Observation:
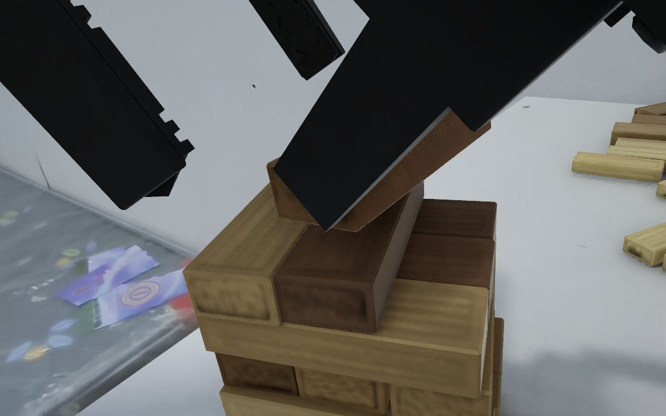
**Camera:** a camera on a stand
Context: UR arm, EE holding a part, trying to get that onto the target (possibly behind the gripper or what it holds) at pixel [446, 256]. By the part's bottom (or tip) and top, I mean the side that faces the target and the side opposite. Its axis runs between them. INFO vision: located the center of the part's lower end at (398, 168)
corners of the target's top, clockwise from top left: (411, 231), (494, 237), (490, 286), (394, 277)
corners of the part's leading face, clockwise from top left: (277, 219), (423, 128), (492, 129), (357, 234)
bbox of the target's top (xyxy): [394, 231, 494, 286]
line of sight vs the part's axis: 70 deg
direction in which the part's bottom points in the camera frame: [0.18, 0.90, 0.39]
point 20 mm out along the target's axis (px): (445, 185)
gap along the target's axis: 22 mm
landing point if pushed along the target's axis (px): (402, 242)
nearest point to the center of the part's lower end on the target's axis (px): (445, 178)
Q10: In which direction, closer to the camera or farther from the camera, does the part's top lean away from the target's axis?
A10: farther
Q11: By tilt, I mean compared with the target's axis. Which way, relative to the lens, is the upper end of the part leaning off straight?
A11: Away from the lens
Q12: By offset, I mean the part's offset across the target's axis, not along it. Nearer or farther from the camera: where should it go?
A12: nearer
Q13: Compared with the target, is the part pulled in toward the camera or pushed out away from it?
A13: Pushed out
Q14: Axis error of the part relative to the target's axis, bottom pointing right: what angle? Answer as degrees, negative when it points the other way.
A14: +4
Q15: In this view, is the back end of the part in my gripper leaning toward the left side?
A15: Yes
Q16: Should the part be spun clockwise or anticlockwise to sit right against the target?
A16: anticlockwise
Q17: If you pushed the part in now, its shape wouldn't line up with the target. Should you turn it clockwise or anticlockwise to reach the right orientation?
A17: Turn it anticlockwise.
